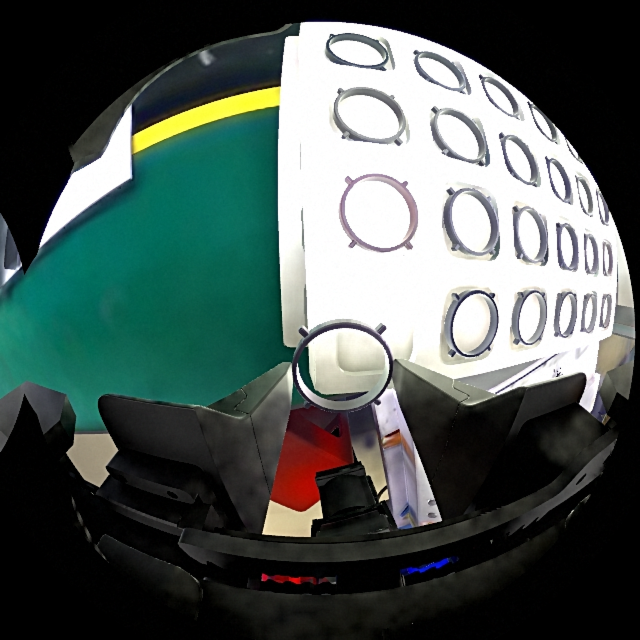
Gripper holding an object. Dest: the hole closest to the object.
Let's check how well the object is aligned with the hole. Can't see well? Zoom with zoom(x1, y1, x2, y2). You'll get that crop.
zoom(140, 170, 470, 500)
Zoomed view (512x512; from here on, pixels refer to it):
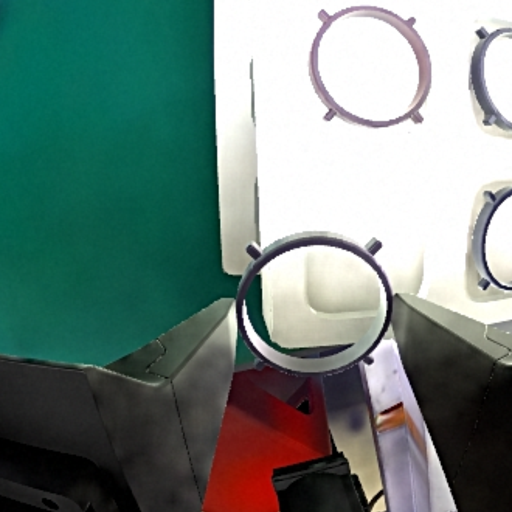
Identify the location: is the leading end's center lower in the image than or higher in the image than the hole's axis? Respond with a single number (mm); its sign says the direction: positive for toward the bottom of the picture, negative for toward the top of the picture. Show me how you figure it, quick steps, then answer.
Leading end at (313, 302), hole at (371, 249)
Gap along the axis ≈ 22.0 mm
Pushed straight in, it lands at (302, 281)
Its miss has a component of 30.0 px toward the bottom of the picture
Scale that way ≈ 2.7 px/mm
Offset = 30.0 / 2.7 = 11.1 mm
=> 11.1
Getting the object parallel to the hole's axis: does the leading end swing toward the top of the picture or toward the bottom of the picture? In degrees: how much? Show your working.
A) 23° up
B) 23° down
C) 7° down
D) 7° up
Leading end at (313, 302)
10 mm back along its center line: (316, 318)
If it were straight, that would be at (320, 314)
The difference has a component of 3.8 px toward the bottom of the picture
At about 3.29 px/mm, that's 3.8 / 3.29 = 1.2 mm
Its tail end leans asin(1.2 / 10) = 7° that way, so its leading end points toward the top of the picture
=> C
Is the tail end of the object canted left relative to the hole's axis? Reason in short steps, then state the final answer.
Leading end at (313, 302)
10 mm back along its center line: (316, 318)
If it were straight, that would be at (320, 314)
The difference has a component of 3.6 px left
At about 3.51 px/mm, that's 3.6 / 3.51 = 1.0 mm
Its tail end leans asin(1.0 / 10) = 6° that way, so its leading end points right
=> yes
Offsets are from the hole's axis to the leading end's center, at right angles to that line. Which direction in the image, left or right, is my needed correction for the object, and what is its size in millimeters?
Right, 25.6 mm
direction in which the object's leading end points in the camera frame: [0.00, -0.28, 0.96]
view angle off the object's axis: 27°
